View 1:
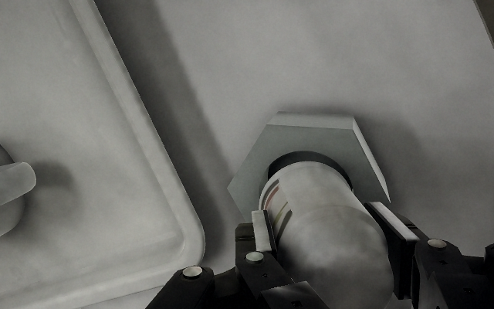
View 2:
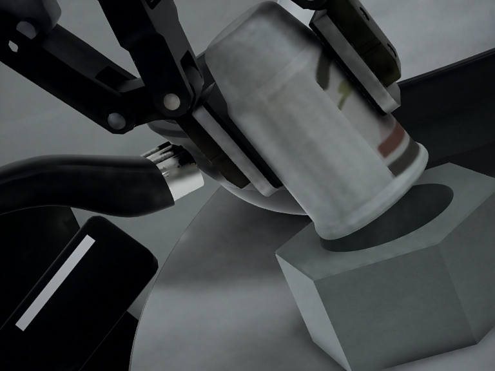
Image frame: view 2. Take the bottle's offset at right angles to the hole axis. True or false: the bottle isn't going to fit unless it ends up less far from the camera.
True

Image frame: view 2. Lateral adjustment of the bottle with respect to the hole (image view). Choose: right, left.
Right

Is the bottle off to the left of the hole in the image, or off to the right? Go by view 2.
It's off to the left.

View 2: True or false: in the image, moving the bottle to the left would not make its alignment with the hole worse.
False

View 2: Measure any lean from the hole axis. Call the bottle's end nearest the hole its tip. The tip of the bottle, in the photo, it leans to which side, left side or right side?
right

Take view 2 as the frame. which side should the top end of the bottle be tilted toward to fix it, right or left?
right
